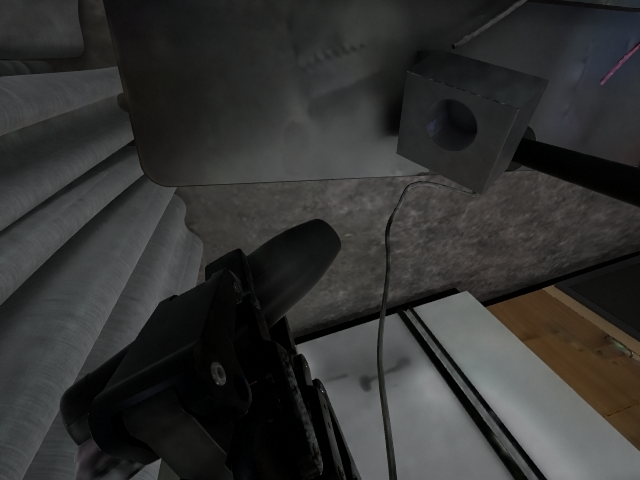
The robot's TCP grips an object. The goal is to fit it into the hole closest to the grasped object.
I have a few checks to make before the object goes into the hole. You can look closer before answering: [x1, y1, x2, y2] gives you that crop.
[180, 30, 520, 370]
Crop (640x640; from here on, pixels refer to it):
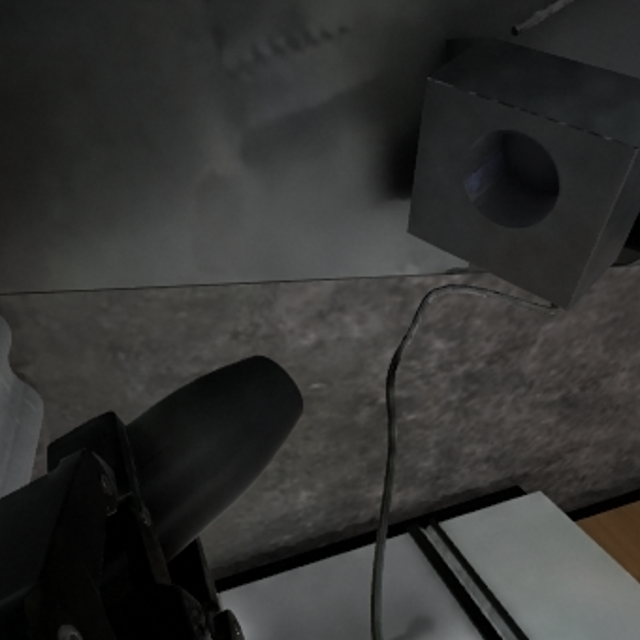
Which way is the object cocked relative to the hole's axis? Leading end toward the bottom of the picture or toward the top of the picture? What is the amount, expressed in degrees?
1 deg down
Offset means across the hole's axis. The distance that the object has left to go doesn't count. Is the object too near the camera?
No
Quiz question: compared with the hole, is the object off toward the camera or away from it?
Away from it
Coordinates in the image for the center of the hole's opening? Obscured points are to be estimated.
(508, 181)
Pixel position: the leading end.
(278, 384)
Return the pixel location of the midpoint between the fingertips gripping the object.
(124, 481)
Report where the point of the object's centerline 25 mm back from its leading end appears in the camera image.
(223, 430)
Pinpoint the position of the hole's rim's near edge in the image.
(545, 149)
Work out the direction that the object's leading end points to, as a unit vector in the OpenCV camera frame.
[0.71, -0.59, 0.39]
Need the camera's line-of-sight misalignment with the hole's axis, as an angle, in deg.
39
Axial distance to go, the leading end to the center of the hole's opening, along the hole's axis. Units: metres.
0.1348 m
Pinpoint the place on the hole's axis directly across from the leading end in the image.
(279, 375)
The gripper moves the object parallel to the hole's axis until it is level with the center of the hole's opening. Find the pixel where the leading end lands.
(503, 192)
